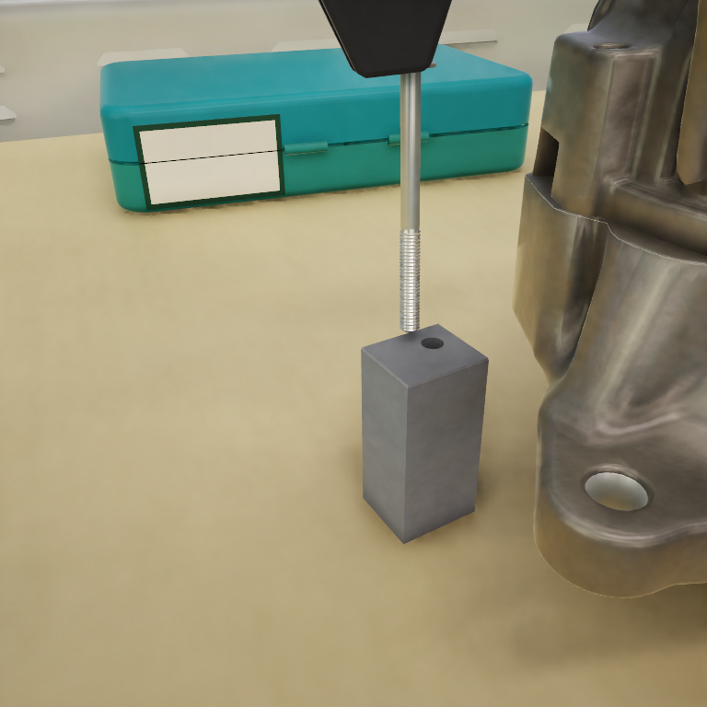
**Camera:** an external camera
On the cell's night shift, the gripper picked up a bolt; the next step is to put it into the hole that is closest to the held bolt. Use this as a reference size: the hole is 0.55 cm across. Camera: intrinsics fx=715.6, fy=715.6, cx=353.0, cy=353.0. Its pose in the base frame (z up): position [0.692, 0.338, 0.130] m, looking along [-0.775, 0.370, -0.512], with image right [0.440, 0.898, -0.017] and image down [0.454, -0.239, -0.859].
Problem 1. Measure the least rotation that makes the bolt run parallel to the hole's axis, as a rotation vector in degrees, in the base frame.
[2, 6, 0]

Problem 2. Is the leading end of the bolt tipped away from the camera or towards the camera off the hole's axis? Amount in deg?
Towards, 6°

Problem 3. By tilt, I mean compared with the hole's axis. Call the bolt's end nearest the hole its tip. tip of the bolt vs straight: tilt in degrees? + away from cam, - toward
-6°

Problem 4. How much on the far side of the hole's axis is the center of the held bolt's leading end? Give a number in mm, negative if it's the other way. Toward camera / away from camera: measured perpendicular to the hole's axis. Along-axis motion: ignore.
2

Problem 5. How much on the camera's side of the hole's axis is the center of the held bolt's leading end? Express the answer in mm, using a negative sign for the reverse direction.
-2

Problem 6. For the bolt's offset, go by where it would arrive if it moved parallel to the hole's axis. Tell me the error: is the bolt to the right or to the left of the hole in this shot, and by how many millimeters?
To the left, 6 millimeters

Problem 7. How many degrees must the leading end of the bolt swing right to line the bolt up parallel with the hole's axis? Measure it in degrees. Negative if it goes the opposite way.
-1

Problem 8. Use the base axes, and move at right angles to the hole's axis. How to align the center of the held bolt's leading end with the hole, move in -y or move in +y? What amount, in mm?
+y, 4 mm
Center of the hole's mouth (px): (432, 343)
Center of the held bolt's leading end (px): (409, 330)
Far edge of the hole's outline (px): (432, 337)
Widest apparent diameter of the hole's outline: 23 px
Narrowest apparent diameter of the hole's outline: 12 px
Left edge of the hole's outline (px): (420, 342)
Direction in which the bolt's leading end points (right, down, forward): [0.03, 0.91, 0.42]
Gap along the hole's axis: 2 mm
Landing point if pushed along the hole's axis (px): (409, 338)
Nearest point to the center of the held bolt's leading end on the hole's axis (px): (432, 335)
